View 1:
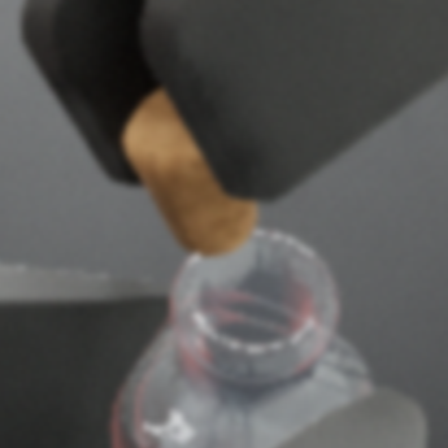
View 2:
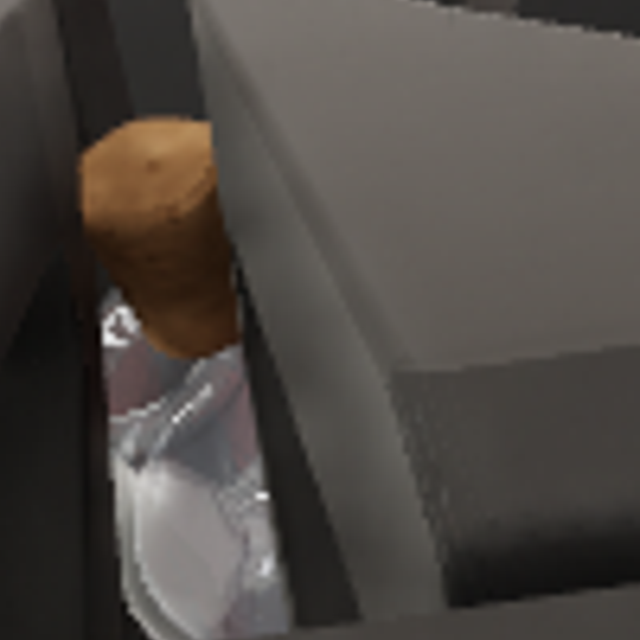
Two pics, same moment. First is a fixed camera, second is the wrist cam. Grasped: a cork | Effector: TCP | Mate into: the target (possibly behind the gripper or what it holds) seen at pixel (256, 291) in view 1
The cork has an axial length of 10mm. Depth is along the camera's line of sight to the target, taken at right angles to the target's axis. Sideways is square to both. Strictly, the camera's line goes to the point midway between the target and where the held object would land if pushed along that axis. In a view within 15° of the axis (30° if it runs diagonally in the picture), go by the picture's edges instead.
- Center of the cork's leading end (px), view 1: (216, 230)
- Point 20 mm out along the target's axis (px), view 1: (270, 49)
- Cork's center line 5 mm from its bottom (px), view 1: (201, 173)
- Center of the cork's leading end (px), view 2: (208, 327)
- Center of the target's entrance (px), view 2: (142, 348)
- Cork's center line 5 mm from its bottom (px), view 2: (175, 247)
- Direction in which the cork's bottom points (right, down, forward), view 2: [0.31, 0.84, 0.45]
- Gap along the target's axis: 1.1 mm
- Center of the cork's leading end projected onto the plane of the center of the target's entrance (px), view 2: (220, 342)
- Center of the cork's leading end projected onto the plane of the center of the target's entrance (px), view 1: (216, 242)

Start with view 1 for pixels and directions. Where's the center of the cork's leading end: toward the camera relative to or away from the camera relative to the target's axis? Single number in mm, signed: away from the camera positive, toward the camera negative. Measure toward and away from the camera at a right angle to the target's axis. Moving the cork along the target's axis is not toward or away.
+3.6

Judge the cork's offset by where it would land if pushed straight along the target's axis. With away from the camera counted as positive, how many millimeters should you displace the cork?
-3.6 mm

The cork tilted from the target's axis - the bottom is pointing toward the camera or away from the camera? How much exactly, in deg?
Toward, 3.5°
